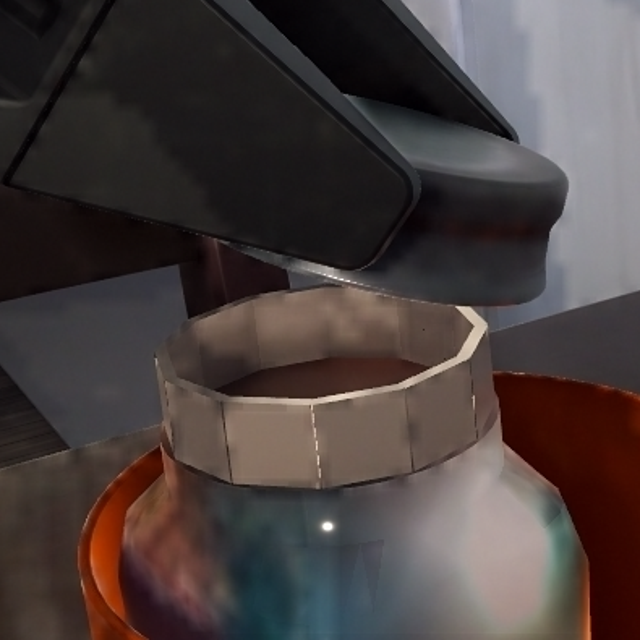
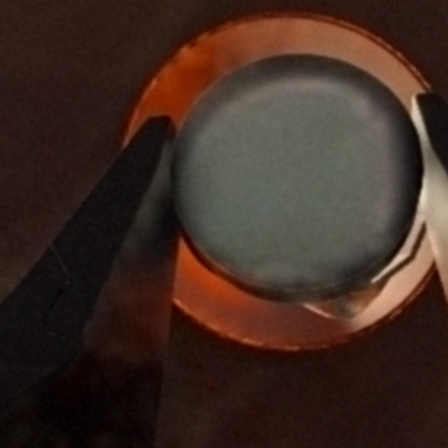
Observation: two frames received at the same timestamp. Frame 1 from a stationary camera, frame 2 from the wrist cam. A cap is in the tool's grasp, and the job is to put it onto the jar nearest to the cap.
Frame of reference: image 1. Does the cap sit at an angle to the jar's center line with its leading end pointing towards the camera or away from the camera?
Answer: towards
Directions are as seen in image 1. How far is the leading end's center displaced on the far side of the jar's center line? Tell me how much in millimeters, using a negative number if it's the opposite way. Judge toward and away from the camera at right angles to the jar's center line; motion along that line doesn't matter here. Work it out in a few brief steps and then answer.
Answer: Leading end at (357, 240), jar at (318, 337)
Gap along the axis ≈ 8.1 mm
Pushed straight on, it lands at (364, 308)
Its miss has a component of 24.6 px away from the camera
Scale that way ≈ 3.13 px/mm
Offset = 24.6 / 3.13 = 7.9 mm
=> 7.9
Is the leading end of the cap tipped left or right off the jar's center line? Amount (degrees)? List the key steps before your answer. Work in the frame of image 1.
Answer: Leading end at (357, 240)
10 mm back along its center line: (377, 154)
If it were straight, that would be at (347, 153)
The difference has a component of 30.0 px right
At about 9.1 px/mm, that's 30.0 / 9.1 = 3.3 mm
Its tail end leans asin(3.3 / 10) = 19° that way, so its leading end points left
=> left, 19 degrees
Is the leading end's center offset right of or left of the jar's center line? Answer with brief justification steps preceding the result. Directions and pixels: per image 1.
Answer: Leading end at (357, 240), jar at (318, 337)
Gap along the axis ≈ 8.1 mm
Pushed straight on, it lands at (364, 308)
Its miss has a component of 49.3 px right
Scale that way ≈ 9.08 px/mm
Offset = 49.3 / 9.08 = 5.4 mm
=> right
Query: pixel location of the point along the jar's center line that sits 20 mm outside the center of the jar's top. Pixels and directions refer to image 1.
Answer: (297, 159)
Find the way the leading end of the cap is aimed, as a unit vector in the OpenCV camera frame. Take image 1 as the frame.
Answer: [-0.21, 0.96, 0.18]
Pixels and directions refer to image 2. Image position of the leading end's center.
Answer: (299, 188)
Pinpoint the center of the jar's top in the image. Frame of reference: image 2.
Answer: (342, 201)
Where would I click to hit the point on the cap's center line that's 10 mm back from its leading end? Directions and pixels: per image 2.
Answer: (296, 166)
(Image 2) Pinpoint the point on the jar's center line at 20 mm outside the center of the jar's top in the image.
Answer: (366, 193)
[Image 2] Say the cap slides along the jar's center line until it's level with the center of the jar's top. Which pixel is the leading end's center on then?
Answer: (293, 192)
